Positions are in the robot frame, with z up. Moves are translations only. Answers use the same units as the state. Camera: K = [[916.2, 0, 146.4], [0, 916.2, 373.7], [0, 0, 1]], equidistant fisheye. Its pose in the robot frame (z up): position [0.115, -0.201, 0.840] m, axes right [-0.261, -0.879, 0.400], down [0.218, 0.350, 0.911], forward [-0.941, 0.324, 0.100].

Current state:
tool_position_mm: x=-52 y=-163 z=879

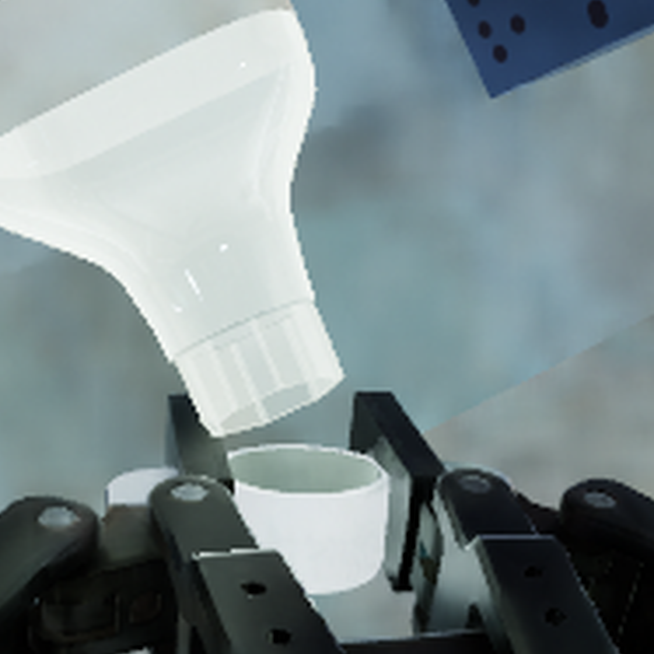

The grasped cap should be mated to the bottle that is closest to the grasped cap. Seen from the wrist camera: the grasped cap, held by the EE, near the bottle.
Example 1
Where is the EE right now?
x=-52 y=-163 z=879

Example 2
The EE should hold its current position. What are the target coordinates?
x=-52 y=-163 z=879
